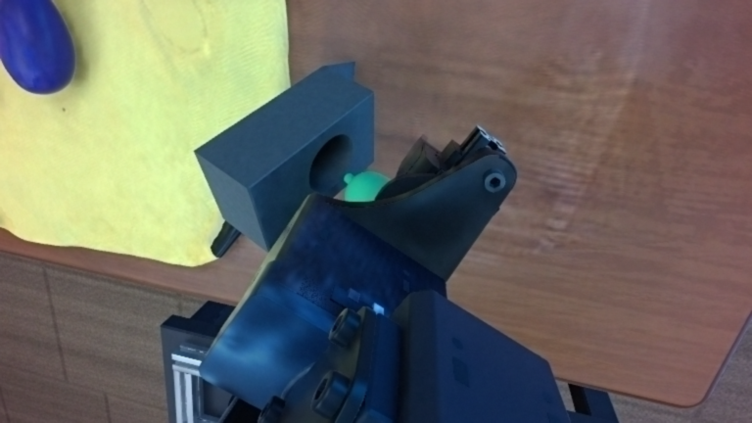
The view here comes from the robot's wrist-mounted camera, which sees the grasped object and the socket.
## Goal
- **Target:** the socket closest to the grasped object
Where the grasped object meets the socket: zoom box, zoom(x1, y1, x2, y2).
zoom(270, 90, 410, 230)
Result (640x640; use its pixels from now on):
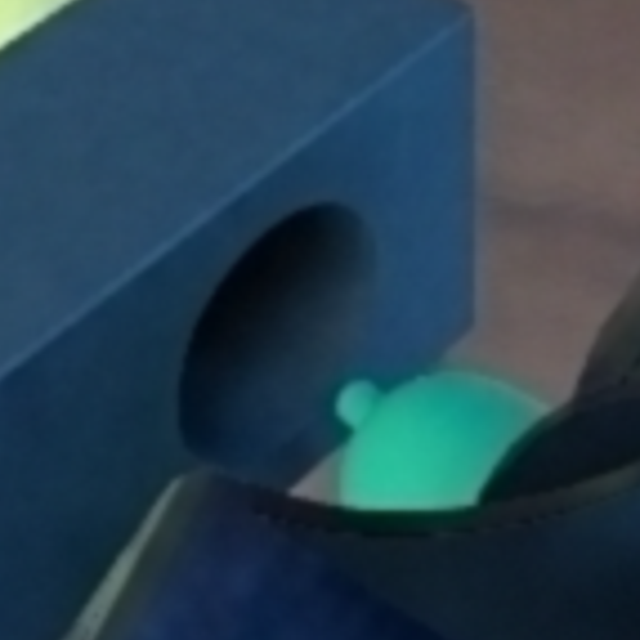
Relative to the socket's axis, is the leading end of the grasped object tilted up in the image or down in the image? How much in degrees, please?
up, 8°
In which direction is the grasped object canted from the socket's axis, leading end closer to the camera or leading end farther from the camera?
farther
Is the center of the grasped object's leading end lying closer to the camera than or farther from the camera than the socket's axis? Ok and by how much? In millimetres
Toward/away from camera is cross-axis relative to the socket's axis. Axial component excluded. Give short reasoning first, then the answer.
Leading end at [350, 395], socket at [281, 339]
Gap along the axis ≈ 3.2 mm
Pushed straight in, it lands at [326, 380]
Its miss has a component of 59.6 px farther from the camera
Scale that way ≈ 5.29 px/mm
Offset = 59.6 / 5.29 = 11.3 mm
Answer: farther, 11.3 mm
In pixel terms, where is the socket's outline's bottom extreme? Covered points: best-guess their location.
[205, 466]
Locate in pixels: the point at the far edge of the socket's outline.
[342, 376]
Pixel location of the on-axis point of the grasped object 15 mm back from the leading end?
[448, 481]
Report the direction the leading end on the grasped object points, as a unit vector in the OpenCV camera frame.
[-0.64, -0.57, 0.51]
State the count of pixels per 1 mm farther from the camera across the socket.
5.6
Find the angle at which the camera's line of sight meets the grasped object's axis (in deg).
53°
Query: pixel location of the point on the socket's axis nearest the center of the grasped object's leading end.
[307, 354]
